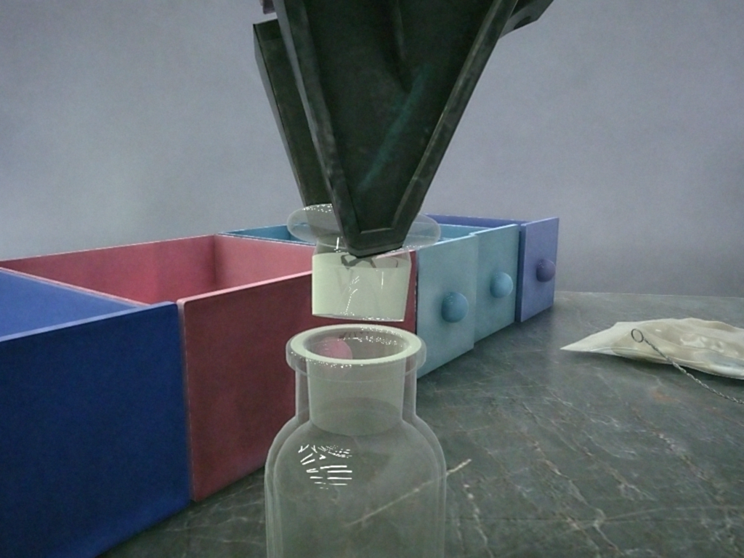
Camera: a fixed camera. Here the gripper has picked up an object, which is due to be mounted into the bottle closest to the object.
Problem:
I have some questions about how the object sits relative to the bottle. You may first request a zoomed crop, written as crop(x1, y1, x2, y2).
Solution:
crop(290, 230, 480, 420)
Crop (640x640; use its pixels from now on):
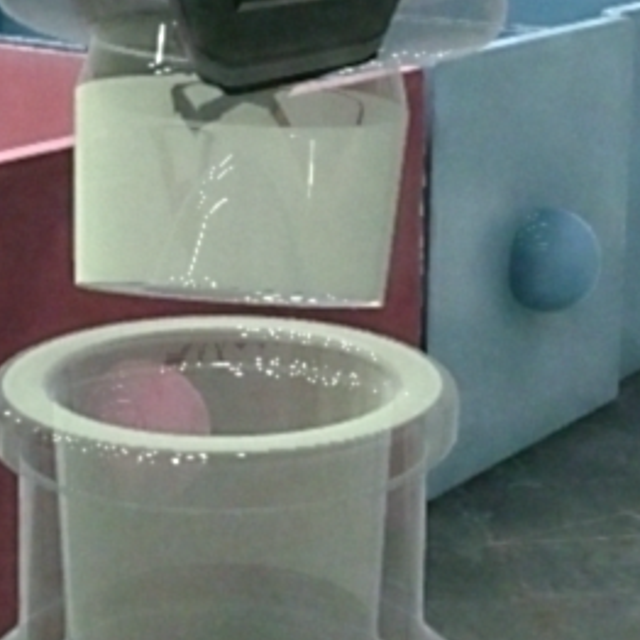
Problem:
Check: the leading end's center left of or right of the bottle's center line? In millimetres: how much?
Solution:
right, 0.4 mm
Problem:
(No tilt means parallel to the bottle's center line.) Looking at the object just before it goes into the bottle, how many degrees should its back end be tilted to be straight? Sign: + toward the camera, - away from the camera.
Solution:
+18°
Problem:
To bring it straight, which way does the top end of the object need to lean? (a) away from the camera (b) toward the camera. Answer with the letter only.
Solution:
b
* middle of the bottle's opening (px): (223, 378)
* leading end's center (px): (229, 295)
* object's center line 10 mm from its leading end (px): (238, 157)
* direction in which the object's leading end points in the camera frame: [-0.06, 0.99, -0.11]
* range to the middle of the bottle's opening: 14.5 cm
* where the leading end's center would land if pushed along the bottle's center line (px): (229, 370)
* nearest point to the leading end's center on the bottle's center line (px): (223, 302)
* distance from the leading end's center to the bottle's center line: 2.0 mm
